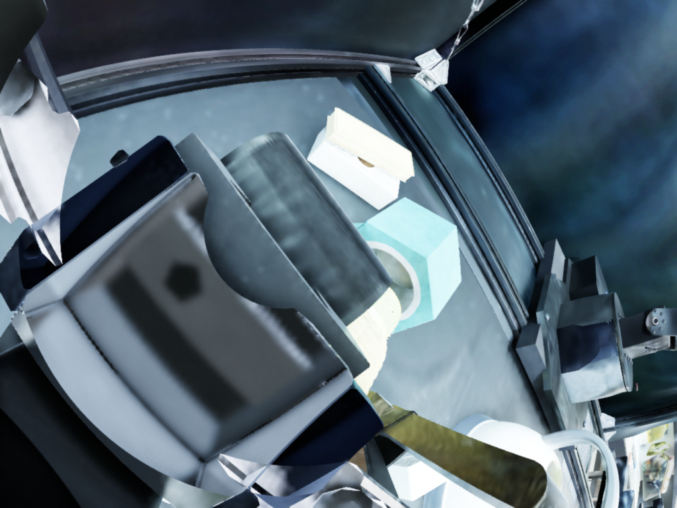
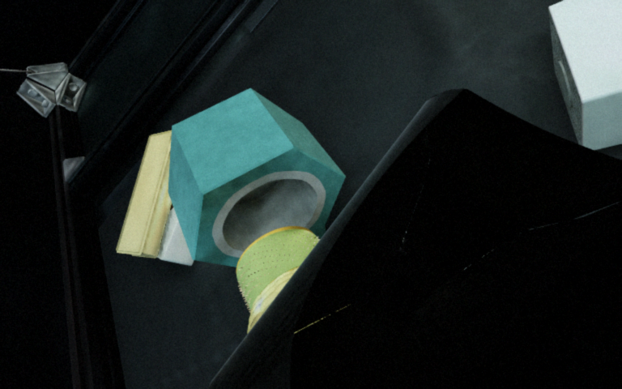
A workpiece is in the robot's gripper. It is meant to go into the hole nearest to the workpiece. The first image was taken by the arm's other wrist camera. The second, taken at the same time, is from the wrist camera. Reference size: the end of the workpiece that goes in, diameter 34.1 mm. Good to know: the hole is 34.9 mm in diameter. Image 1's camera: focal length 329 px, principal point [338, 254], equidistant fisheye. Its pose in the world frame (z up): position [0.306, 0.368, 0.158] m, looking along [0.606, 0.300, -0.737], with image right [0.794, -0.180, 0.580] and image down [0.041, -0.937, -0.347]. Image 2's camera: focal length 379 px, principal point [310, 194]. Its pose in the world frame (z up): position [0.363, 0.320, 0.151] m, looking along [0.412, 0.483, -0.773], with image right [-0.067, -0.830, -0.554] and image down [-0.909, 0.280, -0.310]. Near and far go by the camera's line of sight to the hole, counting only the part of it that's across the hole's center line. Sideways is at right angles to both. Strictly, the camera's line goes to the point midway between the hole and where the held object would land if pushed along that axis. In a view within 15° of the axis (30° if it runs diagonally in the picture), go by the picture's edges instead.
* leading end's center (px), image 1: [371, 303]
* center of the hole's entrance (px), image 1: [379, 283]
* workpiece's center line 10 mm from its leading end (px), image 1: [358, 318]
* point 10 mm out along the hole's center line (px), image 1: [367, 294]
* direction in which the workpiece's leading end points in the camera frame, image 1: [0.54, -0.42, 0.73]
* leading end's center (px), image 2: [277, 258]
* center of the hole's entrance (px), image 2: [272, 217]
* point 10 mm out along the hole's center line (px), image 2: [284, 239]
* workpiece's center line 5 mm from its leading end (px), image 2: [284, 271]
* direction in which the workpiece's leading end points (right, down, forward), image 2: [-0.44, -0.61, 0.66]
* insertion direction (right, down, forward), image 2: [-0.46, -0.66, 0.59]
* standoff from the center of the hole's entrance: 21.7 mm
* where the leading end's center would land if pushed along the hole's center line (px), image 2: [249, 205]
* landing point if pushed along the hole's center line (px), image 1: [399, 276]
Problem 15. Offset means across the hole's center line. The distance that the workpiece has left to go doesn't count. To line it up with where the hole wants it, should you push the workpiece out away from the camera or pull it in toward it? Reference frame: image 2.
Push out
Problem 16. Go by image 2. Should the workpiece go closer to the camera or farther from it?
Farther
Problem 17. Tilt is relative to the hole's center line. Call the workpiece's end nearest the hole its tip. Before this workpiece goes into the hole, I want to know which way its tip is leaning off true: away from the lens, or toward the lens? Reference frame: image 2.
Away from the lens
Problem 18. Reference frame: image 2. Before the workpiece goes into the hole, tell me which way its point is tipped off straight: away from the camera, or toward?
Away
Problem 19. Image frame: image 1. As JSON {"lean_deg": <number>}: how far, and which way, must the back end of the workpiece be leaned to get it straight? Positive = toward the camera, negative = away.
{"lean_deg": -3.5}
